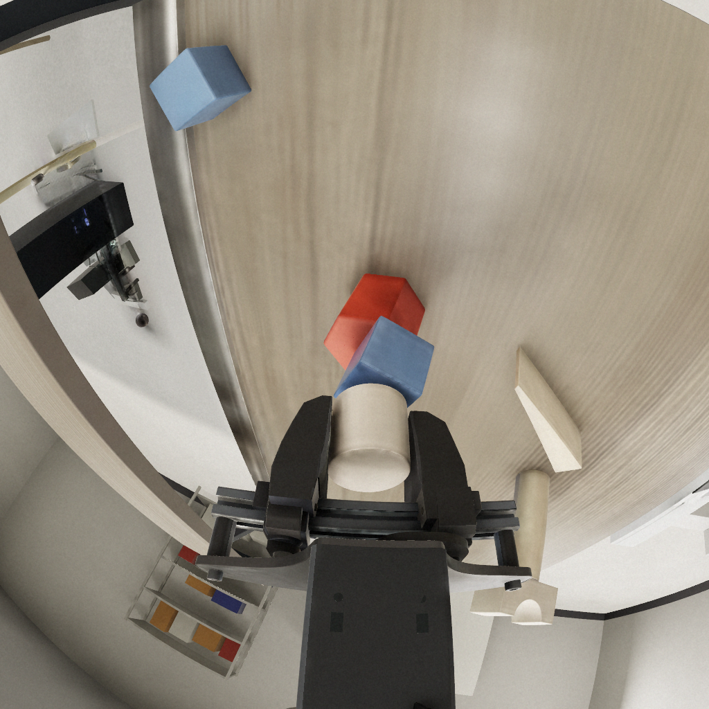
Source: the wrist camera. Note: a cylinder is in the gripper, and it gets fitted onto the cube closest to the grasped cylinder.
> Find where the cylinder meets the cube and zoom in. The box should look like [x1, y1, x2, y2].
[300, 320, 470, 490]
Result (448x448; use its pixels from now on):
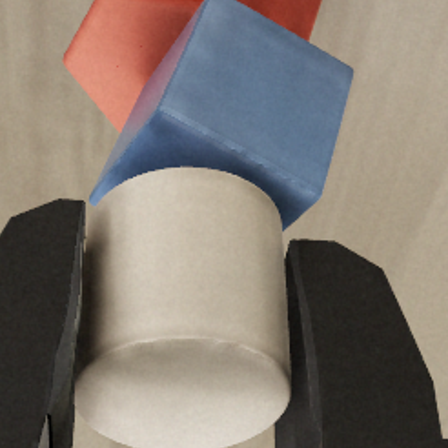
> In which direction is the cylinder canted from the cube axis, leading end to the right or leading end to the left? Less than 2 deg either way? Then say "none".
left
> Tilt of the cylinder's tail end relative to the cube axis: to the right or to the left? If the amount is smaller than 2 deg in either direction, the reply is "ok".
right
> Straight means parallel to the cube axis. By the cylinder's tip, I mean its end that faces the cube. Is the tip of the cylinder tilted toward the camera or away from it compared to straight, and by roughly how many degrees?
Away from the camera, 8°
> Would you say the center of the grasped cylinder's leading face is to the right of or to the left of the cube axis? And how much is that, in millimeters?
0 mm
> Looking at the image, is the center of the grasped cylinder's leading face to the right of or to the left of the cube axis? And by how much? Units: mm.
0 mm
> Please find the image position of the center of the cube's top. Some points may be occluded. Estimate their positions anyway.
[196, 202]
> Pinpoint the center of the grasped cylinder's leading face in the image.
[184, 235]
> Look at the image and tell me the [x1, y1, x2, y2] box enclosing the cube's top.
[84, 104, 323, 283]
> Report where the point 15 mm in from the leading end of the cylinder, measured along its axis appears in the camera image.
[184, 315]
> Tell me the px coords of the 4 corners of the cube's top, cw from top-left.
[156, 104], [323, 200], [228, 283], [84, 204]
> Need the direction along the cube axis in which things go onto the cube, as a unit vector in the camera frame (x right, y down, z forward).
[0.33, -0.67, 0.66]
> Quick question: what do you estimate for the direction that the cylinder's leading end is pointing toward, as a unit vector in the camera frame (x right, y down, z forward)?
[0.03, -0.65, 0.76]
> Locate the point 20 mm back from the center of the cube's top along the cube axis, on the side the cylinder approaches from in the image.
[154, 306]
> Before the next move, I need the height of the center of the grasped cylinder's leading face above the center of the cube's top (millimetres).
7
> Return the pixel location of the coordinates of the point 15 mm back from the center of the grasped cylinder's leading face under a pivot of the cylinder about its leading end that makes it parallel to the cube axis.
[152, 315]
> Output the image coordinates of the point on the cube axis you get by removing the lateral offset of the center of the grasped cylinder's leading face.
[183, 235]
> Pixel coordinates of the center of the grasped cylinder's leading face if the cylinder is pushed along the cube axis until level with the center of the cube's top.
[197, 202]
